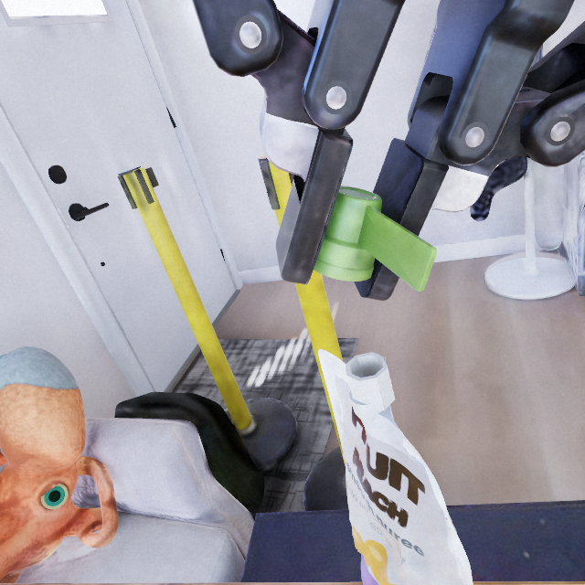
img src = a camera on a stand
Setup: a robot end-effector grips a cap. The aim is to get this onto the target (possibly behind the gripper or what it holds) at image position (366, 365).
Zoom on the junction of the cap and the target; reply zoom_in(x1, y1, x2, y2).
zoom_in(170, 120, 490, 440)
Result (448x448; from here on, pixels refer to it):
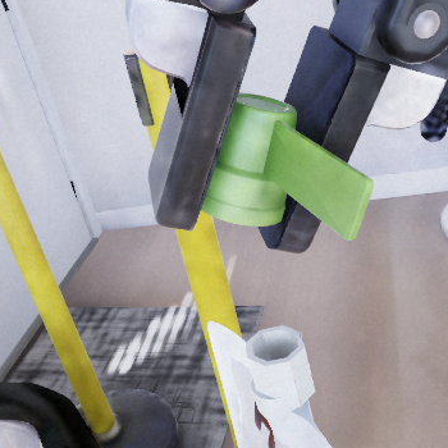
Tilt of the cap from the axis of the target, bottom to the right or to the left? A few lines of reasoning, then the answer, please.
Bottom at (236, 206)
20 mm back along its center line: (260, 101)
If it were straight, that would be at (210, 105)
The difference has a component of 50.1 px to the right
At about 5.83 px/mm, that's 50.1 / 5.83 = 8.6 mm
Its top leans asin(8.6 / 20) = 25° that way, so its bottom points to the left
Answer: left
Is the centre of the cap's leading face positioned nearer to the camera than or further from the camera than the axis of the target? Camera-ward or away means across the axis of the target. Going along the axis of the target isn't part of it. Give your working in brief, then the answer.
Bottom at (236, 206), target at (274, 344)
Gap along the axis ≈ 30.3 mm
Pushed straight on, it lands at (268, 333)
Its miss has a component of 12.6 px further from the camera
Scale that way ≈ 3.03 px/mm
Offset = 12.6 / 3.03 = 4.2 mm
Answer: further
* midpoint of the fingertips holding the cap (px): (223, 215)
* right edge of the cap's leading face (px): (283, 214)
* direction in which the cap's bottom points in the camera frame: [-0.17, 0.89, 0.42]
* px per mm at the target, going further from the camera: 3.1
